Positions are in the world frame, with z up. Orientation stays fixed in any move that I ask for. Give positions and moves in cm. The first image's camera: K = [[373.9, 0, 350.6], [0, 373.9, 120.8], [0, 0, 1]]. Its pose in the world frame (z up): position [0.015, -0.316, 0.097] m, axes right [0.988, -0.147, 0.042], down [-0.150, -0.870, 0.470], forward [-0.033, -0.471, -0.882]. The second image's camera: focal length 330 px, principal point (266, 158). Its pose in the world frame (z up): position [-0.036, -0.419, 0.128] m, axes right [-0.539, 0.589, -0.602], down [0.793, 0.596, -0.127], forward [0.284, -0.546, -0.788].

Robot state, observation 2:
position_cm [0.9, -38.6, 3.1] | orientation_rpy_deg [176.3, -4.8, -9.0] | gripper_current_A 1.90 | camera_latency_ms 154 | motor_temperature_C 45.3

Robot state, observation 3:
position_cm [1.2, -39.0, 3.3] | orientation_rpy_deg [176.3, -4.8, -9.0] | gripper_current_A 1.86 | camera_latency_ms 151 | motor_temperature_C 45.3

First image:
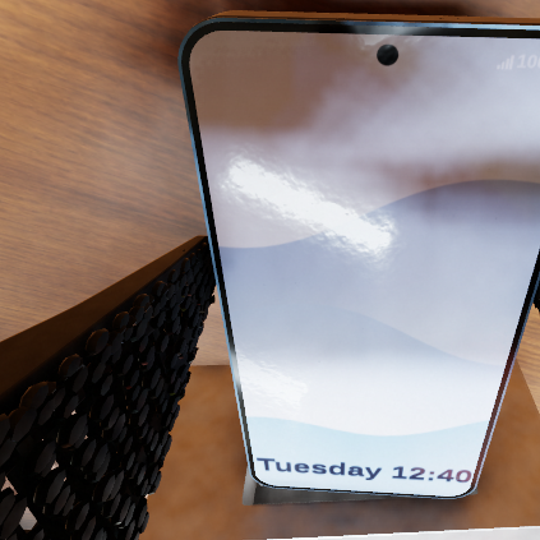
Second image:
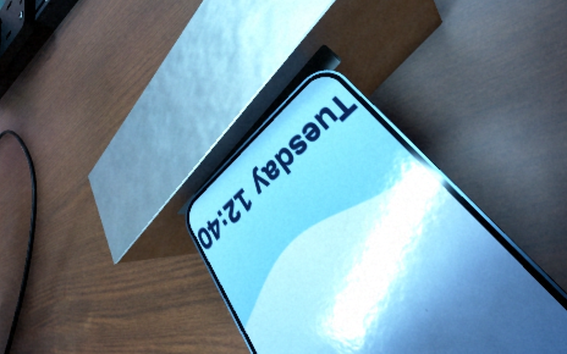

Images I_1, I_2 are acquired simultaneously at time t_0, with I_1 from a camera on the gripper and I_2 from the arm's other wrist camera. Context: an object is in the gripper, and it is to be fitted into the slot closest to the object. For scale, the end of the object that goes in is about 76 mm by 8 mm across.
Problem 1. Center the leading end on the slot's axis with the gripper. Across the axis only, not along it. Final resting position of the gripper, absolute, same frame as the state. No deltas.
[1.2, -39.0, 3.1]
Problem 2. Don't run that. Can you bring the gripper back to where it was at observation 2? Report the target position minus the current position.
[-0.3, 0.4, -0.2]
